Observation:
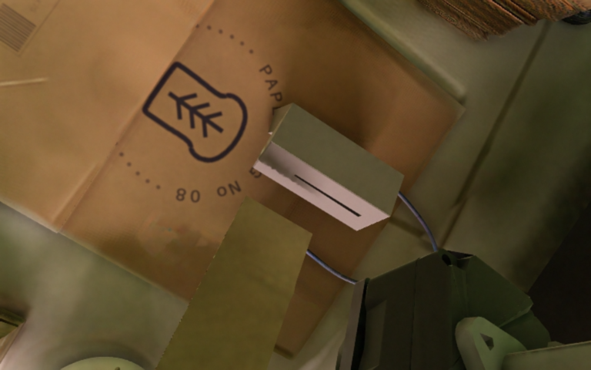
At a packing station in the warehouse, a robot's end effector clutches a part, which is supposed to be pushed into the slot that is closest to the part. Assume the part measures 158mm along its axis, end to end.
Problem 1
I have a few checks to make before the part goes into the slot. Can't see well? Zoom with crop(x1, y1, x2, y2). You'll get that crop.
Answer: crop(120, 50, 440, 370)
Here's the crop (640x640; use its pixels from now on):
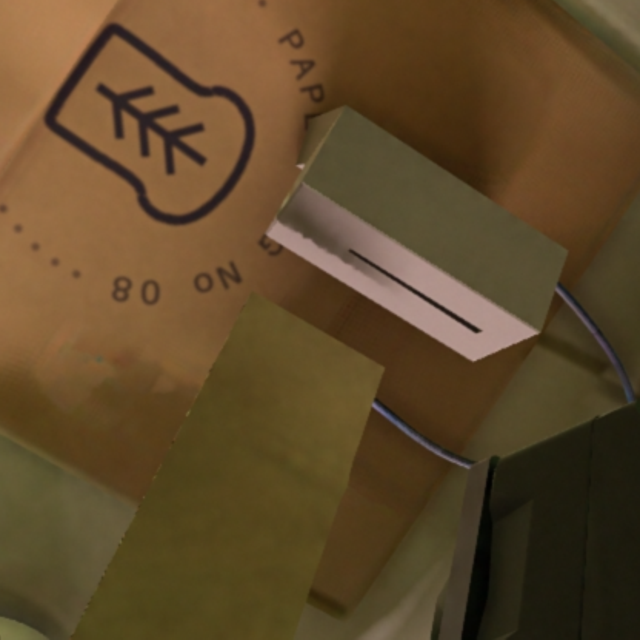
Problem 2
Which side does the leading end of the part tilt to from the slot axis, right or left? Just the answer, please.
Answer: left
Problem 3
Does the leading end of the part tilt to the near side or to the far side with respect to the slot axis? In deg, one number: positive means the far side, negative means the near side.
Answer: +15
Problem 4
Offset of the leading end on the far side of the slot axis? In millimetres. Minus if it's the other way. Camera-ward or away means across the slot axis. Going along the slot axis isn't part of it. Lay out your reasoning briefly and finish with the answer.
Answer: Leading end at (319, 330), slot at (414, 292)
Gap along the axis ≈ 22.5 mm
Pushed straight in, it lands at (350, 268)
Its miss has a component of 6.3 px to the far side
Scale that way ≈ 1.56 px/mm
Offset = 6.3 / 1.56 = 4.0 mm
=> +4.0
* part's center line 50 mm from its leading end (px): (256, 481)
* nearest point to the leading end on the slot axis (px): (386, 356)
